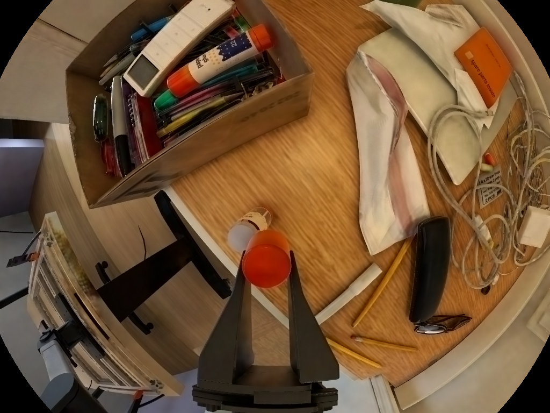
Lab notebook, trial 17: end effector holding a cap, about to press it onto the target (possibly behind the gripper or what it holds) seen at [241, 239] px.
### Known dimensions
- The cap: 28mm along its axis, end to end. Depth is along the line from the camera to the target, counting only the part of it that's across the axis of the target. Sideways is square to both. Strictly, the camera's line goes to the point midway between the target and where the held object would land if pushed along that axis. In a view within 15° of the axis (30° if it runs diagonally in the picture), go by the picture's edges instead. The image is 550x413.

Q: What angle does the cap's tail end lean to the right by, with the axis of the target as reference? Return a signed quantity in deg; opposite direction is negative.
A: 5.2
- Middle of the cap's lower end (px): x=268, y=249
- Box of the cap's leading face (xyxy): [247, 229, 289, 268]
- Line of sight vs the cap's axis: 21.4 degrees
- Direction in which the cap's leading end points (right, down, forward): [-0.01, -0.17, 0.99]
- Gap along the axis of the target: 17.6 mm
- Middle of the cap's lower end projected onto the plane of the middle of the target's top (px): x=271, y=241
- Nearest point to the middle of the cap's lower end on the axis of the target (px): x=235, y=247
